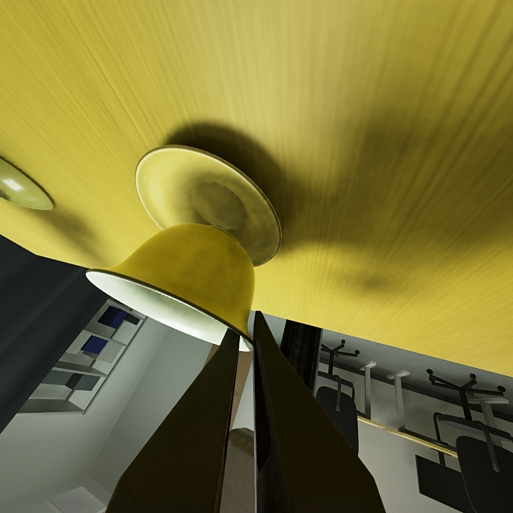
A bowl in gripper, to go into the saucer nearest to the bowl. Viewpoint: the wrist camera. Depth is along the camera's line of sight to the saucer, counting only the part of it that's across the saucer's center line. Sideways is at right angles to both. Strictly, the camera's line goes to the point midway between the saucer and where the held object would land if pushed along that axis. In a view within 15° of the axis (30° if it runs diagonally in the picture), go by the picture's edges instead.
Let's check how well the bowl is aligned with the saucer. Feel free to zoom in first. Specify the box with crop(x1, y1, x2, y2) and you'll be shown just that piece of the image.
crop(80, 100, 360, 380)
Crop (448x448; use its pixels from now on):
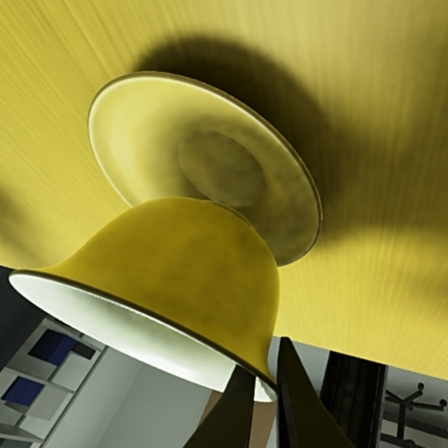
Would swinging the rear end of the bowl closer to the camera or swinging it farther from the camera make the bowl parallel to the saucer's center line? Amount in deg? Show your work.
If it were straight, the bowl would be seen about 58° from end-on
It's seen about 59° from end-on
Its rear end leans 59 - 58 = 1° farther from the camera, so its leading end points closer to the camera
Answer: Closer, 1°
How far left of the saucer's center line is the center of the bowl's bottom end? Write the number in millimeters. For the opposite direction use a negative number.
-12.1
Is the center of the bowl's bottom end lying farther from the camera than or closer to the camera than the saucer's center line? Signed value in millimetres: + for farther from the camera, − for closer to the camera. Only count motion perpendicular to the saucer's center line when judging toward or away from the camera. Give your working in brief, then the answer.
Leading end at [222, 227], saucer at [204, 199]
Gap along the axis ≈ 0.8 mm
Pushed straight in, it lands at [223, 226]
Its miss has a component of 12.9 px farther from the camera
Scale that way ≈ 1.31 px/mm
Offset = 12.9 / 1.31 = 9.8 mm
Answer: +9.8
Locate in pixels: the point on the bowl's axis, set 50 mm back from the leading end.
[163, 334]
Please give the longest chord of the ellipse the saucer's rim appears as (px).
251 px
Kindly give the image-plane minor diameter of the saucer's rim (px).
142 px
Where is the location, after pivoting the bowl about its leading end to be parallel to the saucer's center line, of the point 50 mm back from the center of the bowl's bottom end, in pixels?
[162, 334]
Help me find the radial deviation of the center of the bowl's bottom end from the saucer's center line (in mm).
15.6 mm
